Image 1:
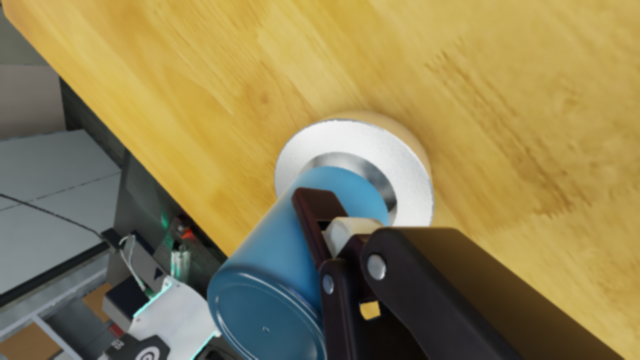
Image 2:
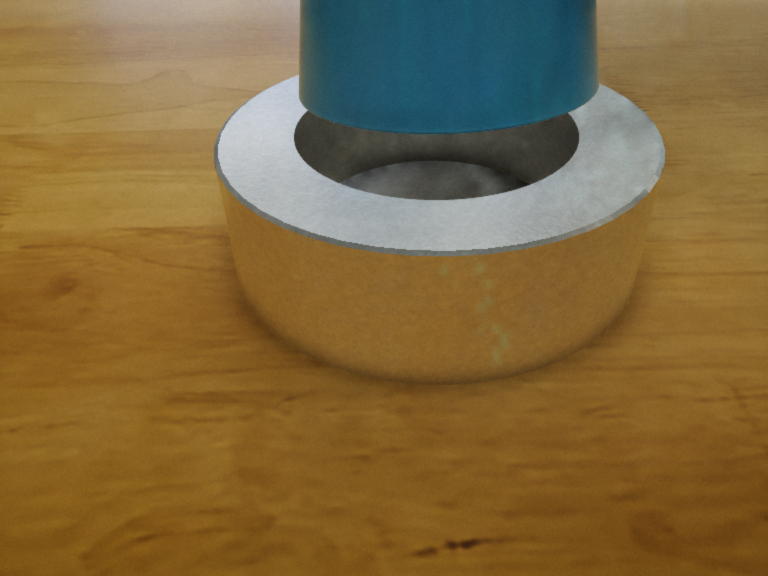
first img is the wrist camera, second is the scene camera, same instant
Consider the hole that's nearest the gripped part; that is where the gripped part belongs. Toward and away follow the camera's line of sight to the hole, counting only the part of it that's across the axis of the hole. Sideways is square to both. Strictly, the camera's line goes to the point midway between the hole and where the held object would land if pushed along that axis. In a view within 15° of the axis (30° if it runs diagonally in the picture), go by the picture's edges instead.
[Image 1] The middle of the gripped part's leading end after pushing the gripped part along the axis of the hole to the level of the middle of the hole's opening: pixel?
[338, 207]
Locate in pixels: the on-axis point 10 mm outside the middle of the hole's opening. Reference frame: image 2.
[435, 93]
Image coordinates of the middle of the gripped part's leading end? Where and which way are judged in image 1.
[332, 217]
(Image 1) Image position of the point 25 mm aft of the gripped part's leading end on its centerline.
[320, 238]
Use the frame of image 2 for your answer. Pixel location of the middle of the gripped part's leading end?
[445, 84]
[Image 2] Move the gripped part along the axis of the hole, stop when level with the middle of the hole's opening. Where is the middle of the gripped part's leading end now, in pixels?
[444, 134]
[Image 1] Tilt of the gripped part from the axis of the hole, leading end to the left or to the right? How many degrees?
1° left
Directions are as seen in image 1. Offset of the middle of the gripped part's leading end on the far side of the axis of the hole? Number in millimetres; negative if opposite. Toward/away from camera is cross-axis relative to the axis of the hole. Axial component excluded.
5.6
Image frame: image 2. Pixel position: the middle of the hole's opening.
[434, 127]
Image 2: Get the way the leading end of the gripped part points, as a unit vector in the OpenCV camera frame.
[0.06, 0.84, 0.53]
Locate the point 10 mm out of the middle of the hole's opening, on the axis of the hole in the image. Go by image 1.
[337, 209]
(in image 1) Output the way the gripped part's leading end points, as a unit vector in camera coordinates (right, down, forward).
[0.35, -0.33, 0.88]
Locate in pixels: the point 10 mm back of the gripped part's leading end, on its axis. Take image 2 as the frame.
[445, 45]
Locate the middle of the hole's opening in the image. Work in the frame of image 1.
[341, 202]
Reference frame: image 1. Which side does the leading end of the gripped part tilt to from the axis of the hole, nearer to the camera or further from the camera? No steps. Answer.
Further
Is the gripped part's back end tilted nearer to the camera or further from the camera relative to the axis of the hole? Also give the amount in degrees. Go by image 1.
6° nearer
